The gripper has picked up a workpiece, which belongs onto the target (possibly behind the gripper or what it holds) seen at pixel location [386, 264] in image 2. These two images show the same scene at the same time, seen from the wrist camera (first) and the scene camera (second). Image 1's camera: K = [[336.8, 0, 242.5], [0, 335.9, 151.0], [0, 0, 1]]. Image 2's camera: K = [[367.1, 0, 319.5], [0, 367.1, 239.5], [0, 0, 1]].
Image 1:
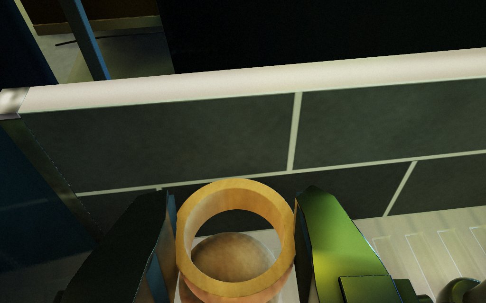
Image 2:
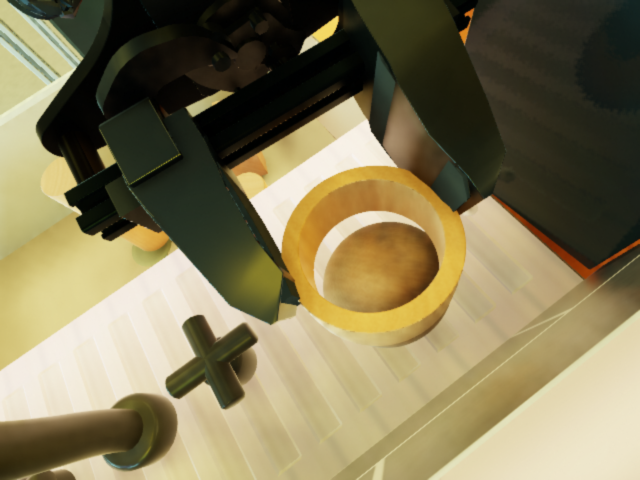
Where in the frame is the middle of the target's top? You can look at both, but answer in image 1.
(226, 260)
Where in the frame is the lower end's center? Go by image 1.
(236, 249)
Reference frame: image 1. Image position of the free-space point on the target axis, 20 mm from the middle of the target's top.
(222, 235)
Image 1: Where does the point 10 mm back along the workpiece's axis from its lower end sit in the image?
(235, 237)
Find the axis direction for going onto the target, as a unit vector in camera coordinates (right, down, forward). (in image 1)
[0.03, 0.66, 0.75]
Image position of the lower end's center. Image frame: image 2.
(374, 265)
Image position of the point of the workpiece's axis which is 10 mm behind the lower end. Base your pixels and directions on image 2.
(370, 250)
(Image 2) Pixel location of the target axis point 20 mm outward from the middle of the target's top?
(385, 237)
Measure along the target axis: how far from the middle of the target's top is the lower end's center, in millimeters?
7.8 mm
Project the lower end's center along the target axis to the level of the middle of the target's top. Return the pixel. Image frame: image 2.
(375, 274)
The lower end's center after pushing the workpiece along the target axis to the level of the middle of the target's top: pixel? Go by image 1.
(237, 258)
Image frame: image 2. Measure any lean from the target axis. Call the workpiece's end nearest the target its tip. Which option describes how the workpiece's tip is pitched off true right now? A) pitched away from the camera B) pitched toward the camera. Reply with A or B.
B
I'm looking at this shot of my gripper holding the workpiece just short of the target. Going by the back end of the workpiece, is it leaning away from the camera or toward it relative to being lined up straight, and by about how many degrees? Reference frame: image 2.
Away from the camera, 3°
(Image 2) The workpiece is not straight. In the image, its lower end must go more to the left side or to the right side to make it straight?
left
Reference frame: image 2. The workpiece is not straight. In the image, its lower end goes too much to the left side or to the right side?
right
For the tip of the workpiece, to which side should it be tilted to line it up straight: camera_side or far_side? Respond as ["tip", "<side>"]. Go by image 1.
["tip", "camera_side"]
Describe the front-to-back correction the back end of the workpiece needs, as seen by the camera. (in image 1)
Leaning away from the camera
